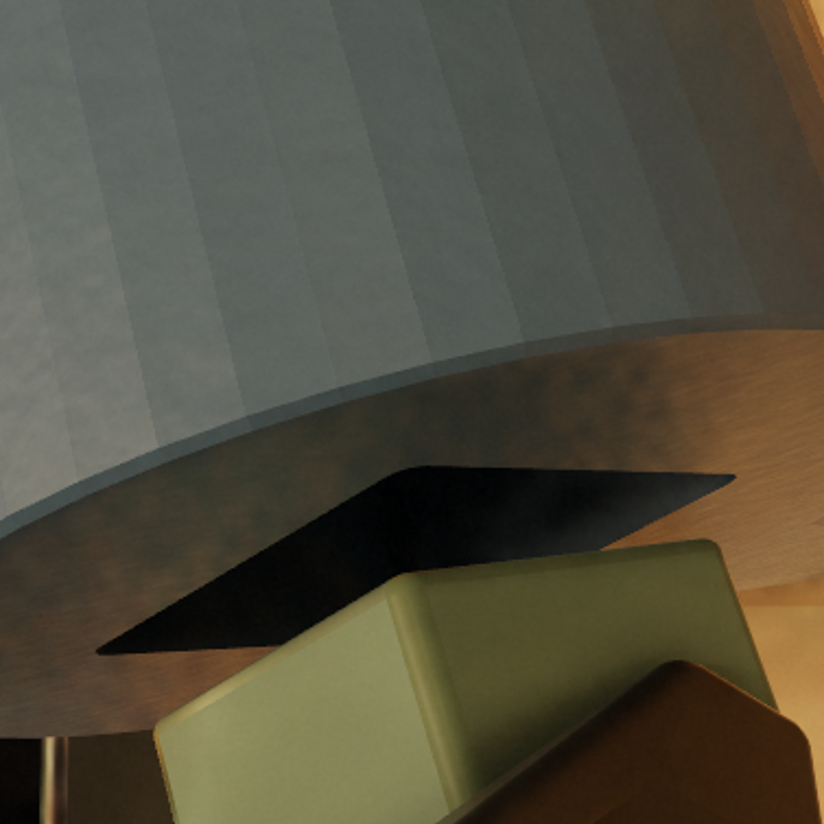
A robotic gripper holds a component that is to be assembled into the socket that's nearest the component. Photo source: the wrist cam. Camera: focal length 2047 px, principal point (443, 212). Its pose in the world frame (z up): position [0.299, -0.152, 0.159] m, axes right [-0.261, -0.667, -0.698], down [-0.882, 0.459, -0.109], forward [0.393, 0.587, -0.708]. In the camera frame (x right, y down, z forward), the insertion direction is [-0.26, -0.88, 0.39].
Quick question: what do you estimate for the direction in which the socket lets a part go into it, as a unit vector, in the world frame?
[1.00, 0.00, 0.00]
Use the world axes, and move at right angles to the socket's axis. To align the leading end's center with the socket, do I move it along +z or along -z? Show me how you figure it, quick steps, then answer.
Move right ≈ 0.2 mm, along [0.00, -0.73, -0.68]
Move farther from the camera ≈ -1.8 mm, along [0.00, 0.68, -0.73]
z: 0.2 × -0.68 + -1.8 × -0.73 = 1.2 mm
Final answer: +z
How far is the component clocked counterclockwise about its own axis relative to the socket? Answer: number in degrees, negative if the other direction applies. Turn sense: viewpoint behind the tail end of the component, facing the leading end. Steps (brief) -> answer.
Across its leading end, its midline runs from (258, 652) to (583, 604)
Matched to the socket, that would run from (269, 645) to (572, 610)
So it's rolled about 5° counterclockwise
Final answer: 5
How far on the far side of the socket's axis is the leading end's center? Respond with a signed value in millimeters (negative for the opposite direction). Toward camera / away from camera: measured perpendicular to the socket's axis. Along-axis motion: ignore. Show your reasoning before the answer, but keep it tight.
Leading end at (432, 626), socket at (418, 564)
Gap along the axis ≈ 3.9 mm
Pushed straight in, it lands at (417, 571)
Its miss has a component of 6.4 px farther from the camera
Scale that way ≈ 3.55 px/mm
Offset = 6.4 / 3.55 = 1.8 mm
Final answer: 1.8
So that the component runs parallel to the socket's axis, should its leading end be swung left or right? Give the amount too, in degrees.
2° right
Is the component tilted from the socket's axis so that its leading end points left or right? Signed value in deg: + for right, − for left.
-2
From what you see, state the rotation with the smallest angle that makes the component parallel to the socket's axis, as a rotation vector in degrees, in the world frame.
[0, 3, 0]
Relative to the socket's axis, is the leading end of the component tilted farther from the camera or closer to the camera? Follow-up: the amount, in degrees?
2° closer
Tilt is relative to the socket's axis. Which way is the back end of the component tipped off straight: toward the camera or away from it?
The back end is tipped away from the camera.
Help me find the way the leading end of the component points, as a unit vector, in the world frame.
[1.00, 0.00, 0.04]
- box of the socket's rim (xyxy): [81, 465, 748, 657]
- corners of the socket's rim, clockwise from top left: (81, 657), (405, 465), (748, 473), (428, 637)
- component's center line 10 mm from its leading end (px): (476, 771)
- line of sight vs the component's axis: 80°
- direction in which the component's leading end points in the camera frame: [-0.29, -0.89, 0.36]
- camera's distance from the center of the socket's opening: 14.1 cm
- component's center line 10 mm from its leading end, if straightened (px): (471, 772)
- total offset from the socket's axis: 1.8 mm
